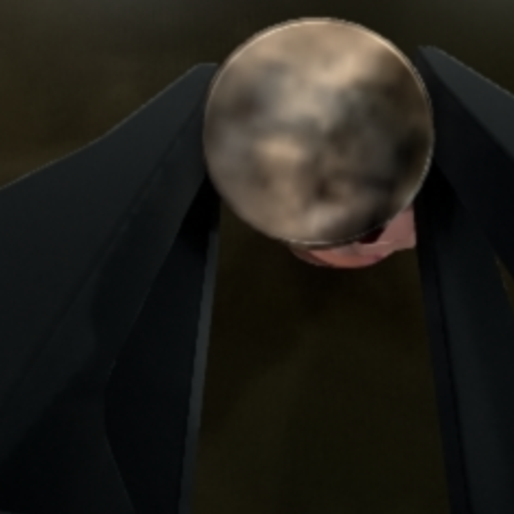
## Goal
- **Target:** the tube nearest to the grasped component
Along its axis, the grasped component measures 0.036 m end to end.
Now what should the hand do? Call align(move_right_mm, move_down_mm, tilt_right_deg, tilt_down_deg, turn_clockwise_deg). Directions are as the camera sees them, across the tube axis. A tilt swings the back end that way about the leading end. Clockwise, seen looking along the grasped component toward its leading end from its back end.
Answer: align(10.1, 3.5, 5, 0, 0)
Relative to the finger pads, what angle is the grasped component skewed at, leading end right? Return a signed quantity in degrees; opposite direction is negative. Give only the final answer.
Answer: 0.9
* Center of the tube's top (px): (378, 191)
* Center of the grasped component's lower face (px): (316, 166)
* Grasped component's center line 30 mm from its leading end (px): (317, 136)
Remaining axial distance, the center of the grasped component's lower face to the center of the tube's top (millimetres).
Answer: Can't tell exactly when looking along the axis: probably 1 to 15 mm. A side view would help.
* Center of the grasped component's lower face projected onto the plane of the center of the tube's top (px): (313, 169)
